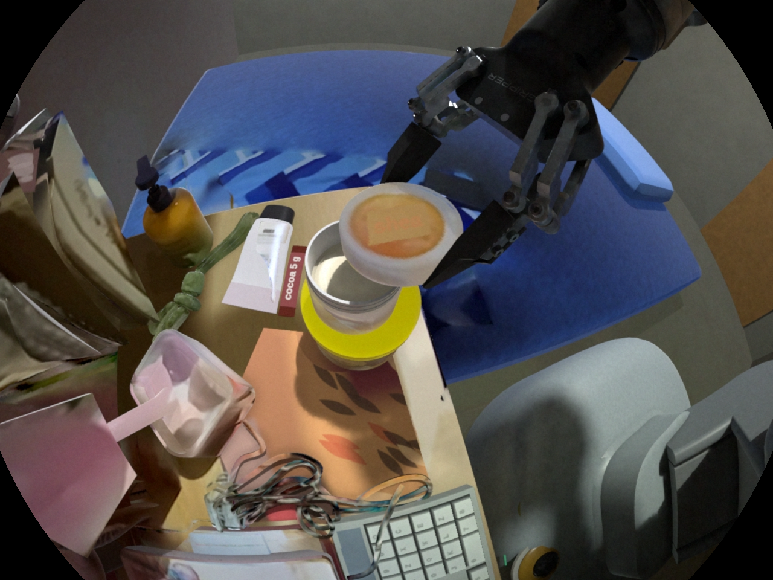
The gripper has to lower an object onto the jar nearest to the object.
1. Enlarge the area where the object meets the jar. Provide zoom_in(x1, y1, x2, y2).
zoom_in(280, 150, 550, 420)
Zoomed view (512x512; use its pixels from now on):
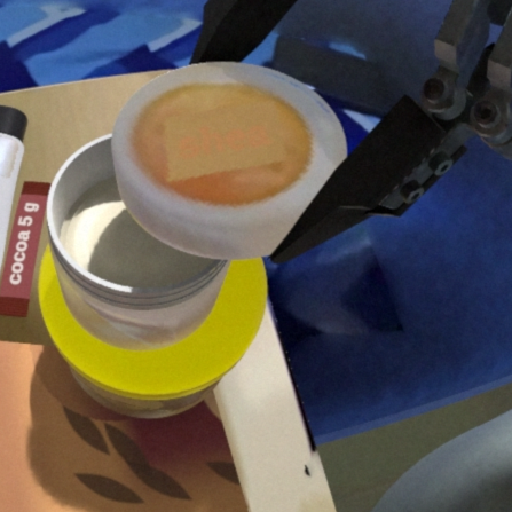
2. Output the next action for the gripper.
Swing the object's back end 7° right and 5° closer to the camera, pivoting on its bottom. Shift the object 24.0 mm left and 11.1 mm closer to the camera. Then slide it straight on.
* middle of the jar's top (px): [143, 203]
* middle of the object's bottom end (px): [227, 167]
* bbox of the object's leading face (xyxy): [116, 95, 337, 260]
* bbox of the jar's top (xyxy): [47, 129, 240, 293]
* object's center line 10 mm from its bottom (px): [229, 144]
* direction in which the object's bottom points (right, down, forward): [-0.01, 0.53, 0.85]
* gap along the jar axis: 11.4 mm
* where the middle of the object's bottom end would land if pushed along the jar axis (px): [222, 187]
